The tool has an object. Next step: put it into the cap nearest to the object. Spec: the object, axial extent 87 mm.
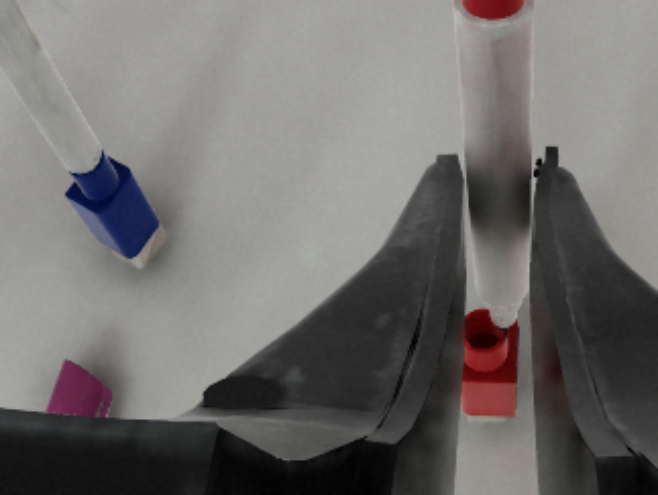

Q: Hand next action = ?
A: Tilt the object's top 5° toward the camera, pivoting on its leading end. Shift the object 3.8 mm left. Then slide it straight in.
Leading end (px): x=503, y=325
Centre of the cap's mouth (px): x=483, y=330
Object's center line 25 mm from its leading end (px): x=501, y=254
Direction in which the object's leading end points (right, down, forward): [0.01, 0.63, 0.78]
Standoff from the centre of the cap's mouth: 1.1 mm
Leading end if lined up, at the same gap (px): x=483, y=327
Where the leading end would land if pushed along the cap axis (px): x=503, y=327
